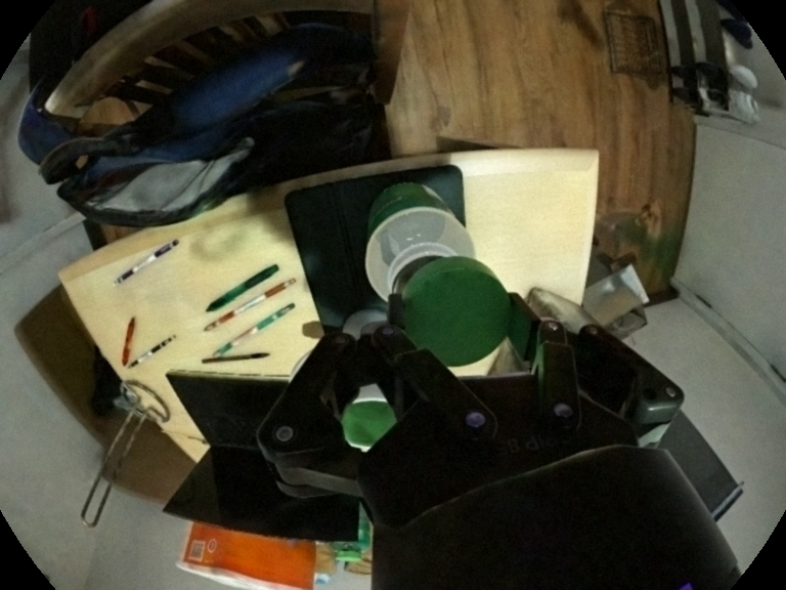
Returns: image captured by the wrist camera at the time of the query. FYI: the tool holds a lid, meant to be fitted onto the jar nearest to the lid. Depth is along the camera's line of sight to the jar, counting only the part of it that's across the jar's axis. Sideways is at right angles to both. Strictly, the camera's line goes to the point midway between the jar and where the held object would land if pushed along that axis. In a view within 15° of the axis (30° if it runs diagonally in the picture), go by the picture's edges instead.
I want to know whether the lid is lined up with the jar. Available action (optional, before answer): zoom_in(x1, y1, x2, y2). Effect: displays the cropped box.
zoom_in(320, 220, 500, 400)
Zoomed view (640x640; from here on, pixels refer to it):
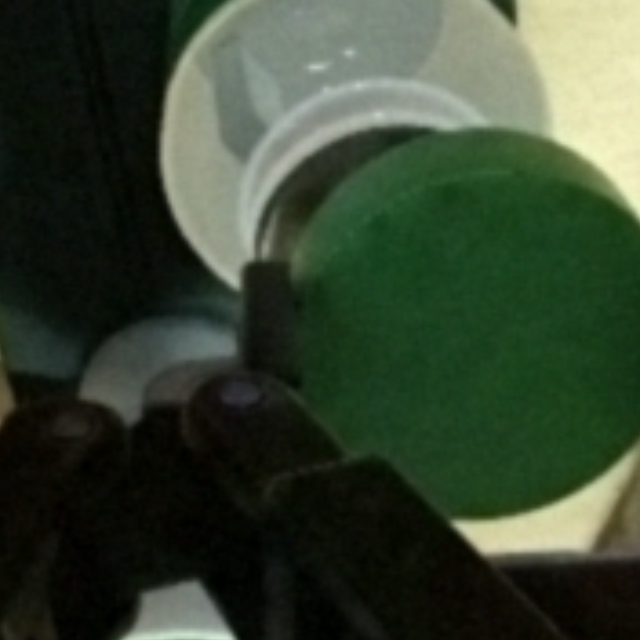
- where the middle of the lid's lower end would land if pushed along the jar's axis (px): [447, 247]
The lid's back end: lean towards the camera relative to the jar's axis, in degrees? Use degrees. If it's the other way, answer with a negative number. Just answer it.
7
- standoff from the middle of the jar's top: 18.8 mm
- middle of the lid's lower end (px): [471, 306]
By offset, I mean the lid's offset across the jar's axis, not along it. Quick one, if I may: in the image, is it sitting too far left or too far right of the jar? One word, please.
right
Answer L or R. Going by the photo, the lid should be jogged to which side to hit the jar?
L
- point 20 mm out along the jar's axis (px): [412, 319]
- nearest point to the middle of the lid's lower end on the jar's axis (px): [411, 315]
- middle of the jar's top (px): [392, 255]
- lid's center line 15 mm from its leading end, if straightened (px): [492, 362]
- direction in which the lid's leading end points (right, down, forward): [0.00, -0.42, 0.91]
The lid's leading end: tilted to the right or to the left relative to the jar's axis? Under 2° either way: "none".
none
